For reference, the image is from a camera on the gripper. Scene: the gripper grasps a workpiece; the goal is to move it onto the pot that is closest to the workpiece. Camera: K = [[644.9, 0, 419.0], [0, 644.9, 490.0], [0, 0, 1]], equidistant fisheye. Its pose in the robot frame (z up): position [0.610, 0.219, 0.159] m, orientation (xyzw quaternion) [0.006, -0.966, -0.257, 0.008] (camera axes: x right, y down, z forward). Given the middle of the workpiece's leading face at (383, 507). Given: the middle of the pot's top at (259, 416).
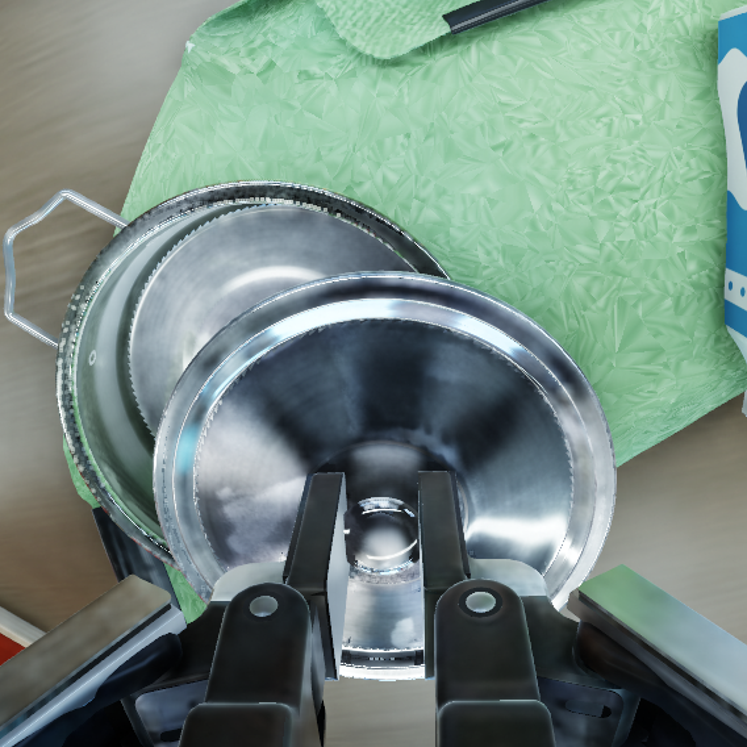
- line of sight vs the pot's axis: 26.5 degrees
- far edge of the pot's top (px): (226, 592)
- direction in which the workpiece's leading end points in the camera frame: [-0.02, -0.49, 0.87]

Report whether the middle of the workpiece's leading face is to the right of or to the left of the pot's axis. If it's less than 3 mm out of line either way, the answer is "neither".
right

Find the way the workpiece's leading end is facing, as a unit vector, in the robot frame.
[0.01, 0.01, -1.00]

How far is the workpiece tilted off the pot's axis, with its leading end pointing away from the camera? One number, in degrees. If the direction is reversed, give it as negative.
0.5

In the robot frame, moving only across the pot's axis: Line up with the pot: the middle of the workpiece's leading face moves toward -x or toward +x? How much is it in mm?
26.1 mm +x
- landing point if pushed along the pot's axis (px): (384, 491)

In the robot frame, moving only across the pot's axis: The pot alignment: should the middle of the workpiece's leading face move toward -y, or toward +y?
-y

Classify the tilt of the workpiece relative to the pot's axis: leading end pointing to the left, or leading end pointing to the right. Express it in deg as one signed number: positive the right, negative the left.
-0.5

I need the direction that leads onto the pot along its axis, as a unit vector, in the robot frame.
[0.00, 0.00, -1.00]
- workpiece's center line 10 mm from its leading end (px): (381, 533)

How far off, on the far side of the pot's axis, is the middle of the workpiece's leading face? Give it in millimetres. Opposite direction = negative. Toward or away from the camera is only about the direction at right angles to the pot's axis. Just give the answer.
9.9

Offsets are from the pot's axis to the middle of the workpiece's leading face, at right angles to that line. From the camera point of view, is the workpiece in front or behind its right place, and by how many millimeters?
Behind, 9.9 mm
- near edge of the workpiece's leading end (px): (458, 281)
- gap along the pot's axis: 6.6 mm

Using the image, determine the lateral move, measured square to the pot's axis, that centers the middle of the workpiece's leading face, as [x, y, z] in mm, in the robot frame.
[26.1, -18.1, 0.0]
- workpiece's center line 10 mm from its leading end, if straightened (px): (381, 533)
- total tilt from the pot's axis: 0.7 degrees
